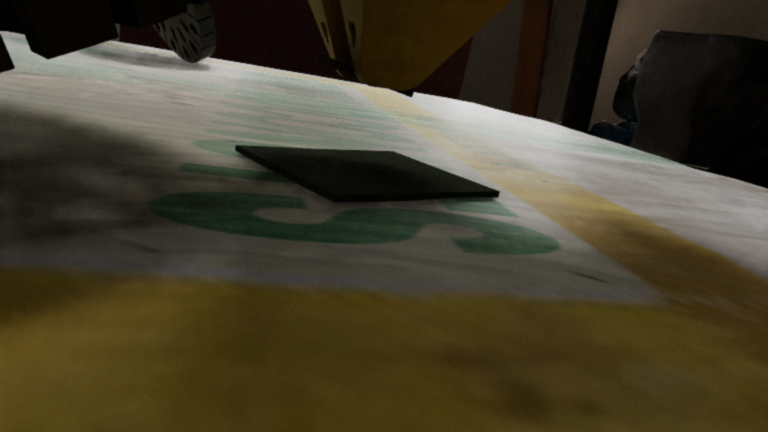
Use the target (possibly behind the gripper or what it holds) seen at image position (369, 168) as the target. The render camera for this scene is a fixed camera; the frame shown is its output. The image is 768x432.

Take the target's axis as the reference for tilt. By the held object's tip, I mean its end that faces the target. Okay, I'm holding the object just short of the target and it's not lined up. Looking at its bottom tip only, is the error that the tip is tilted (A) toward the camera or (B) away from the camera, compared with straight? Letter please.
A

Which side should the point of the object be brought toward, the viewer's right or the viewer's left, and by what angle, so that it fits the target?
The viewer's right, 10°

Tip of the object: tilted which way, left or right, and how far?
10° to the left

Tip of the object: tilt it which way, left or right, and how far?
10° to the right

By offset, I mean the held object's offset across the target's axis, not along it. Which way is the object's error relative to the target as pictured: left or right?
Left

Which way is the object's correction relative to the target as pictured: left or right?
Right

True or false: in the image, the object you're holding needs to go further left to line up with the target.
False
